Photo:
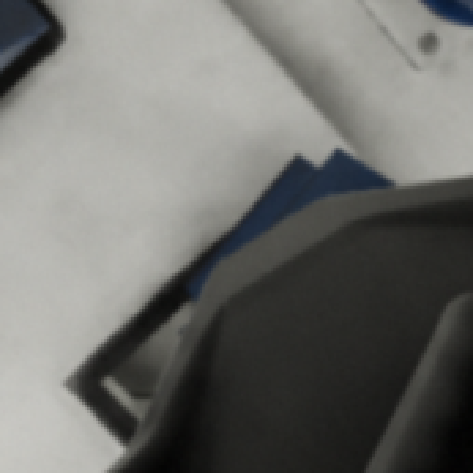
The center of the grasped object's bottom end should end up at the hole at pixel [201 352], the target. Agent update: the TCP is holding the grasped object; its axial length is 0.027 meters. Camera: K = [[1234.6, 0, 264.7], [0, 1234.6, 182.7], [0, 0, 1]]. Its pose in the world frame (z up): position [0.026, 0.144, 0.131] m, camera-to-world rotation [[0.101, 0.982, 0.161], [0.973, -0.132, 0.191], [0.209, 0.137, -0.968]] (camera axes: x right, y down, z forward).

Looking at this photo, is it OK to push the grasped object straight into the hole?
No. Tilt the grasped object's rear end 4° to the left and 6° toward the top of the picture, pivoting on its leading end. Shift the grasped object 0.0063 m to the left and 0.0111 m toward the bottom of the picture. Then guide it straight in.

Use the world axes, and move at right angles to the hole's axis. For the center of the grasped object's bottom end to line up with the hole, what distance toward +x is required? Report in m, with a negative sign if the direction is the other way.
0.0104

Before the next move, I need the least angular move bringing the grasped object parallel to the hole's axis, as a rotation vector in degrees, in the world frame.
[3, -6, 0]

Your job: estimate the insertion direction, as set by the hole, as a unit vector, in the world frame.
[0.00, 0.00, -1.00]

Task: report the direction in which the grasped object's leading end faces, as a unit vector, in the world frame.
[-0.11, -0.06, -0.99]

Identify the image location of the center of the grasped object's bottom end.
x=270, y=244

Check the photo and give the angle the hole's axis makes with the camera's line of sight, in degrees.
18°

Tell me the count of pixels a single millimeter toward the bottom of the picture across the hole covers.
9.9

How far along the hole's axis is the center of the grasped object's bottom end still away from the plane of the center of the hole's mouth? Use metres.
0.0028 m

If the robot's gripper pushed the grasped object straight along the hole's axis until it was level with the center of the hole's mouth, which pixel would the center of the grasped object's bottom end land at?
x=264, y=238

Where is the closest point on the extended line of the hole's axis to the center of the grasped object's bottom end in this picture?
x=206, y=360
